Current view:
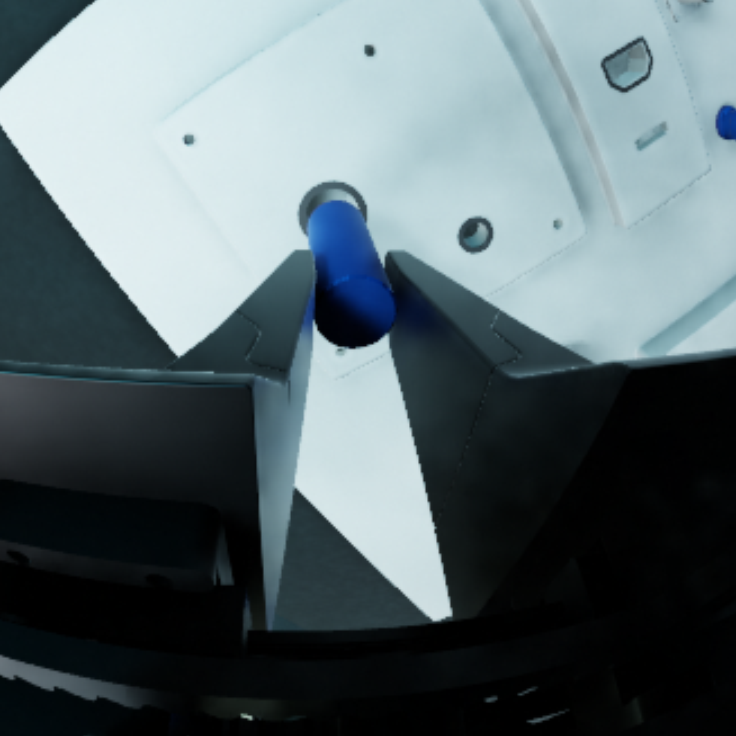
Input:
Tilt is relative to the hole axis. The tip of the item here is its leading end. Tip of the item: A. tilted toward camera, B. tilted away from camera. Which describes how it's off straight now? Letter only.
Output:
A
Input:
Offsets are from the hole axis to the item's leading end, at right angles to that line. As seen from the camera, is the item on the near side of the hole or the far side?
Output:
near
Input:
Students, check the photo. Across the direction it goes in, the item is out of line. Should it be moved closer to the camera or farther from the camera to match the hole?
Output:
Farther
